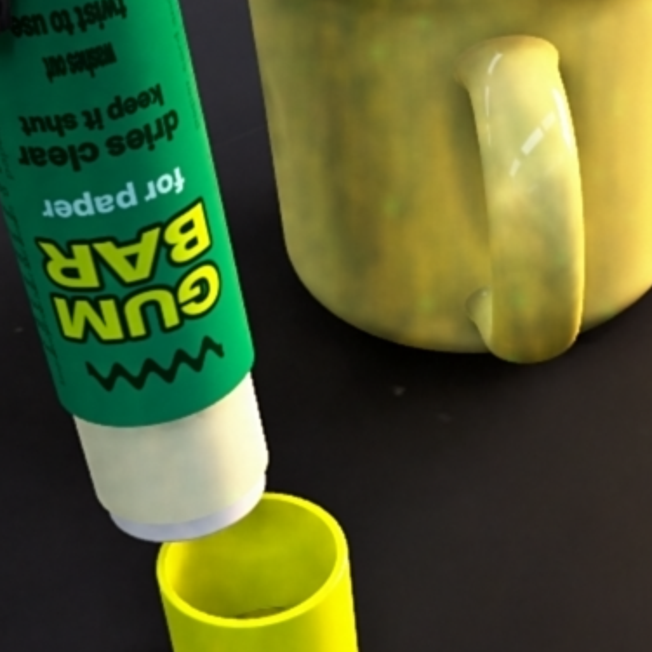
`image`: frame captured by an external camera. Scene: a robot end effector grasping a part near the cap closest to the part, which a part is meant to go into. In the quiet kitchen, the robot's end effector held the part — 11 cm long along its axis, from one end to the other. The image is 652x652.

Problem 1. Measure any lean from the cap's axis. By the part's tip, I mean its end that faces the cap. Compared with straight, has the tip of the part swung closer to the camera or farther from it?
closer
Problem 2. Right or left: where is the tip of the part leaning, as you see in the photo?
right
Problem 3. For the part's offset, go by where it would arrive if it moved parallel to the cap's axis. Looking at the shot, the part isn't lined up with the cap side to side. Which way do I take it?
Right
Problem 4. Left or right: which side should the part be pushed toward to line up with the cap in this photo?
right
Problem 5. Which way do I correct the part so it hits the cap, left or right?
right
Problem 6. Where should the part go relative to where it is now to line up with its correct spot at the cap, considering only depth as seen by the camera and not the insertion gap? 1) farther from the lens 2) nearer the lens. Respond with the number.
2
